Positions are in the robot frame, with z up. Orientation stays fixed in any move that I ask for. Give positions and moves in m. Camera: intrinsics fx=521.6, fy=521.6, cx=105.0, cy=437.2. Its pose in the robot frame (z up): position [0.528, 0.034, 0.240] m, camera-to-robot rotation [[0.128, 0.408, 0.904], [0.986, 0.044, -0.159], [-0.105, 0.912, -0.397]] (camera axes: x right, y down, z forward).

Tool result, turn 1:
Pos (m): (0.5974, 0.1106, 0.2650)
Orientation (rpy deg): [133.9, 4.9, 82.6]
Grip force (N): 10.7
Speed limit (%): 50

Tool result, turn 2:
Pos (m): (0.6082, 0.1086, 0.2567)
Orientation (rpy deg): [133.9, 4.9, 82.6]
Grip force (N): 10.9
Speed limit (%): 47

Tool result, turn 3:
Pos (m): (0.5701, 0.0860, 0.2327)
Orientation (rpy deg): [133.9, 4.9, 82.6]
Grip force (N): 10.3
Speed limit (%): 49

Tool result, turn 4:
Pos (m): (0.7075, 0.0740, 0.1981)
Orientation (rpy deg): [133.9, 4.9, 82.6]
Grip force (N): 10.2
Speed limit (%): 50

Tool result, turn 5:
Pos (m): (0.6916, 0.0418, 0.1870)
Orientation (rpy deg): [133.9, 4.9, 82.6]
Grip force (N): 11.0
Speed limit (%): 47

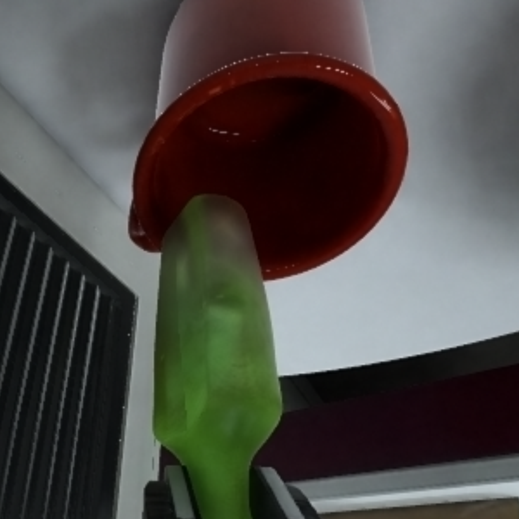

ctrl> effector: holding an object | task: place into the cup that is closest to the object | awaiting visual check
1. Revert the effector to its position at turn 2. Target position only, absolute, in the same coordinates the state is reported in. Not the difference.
(0.6082, 0.1086, 0.2567)
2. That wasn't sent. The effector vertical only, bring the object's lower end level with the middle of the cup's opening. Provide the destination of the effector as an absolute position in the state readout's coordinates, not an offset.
(0.6916, 0.0418, 0.1828)
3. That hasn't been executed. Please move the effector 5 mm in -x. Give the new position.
(0.6866, 0.0418, 0.1870)
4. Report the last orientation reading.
[133.9, 4.9, 82.6]
